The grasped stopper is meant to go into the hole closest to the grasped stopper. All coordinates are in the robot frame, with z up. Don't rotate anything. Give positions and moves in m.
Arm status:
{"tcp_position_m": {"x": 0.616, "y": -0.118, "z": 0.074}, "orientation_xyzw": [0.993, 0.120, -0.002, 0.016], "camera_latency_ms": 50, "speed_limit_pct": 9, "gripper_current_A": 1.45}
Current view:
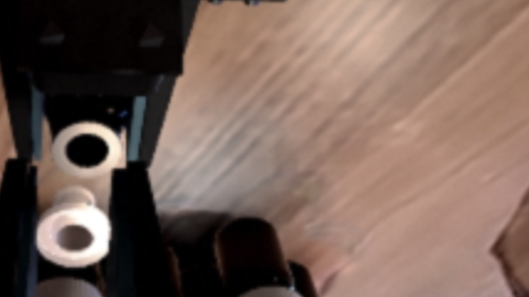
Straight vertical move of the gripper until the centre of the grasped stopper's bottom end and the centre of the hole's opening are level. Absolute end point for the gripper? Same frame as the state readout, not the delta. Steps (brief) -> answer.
Now at {"x": 0.616, "y": -0.118, "z": 0.074}
Move by {"x": 0.000, "y": 0.000, "z": -0.022}
x: 0.616 + 0.000 = 0.616
y: -0.118 + 0.000 = -0.118
z: 0.074 - 0.022 = 0.052
=> {"x": 0.616, "y": -0.118, "z": 0.052}
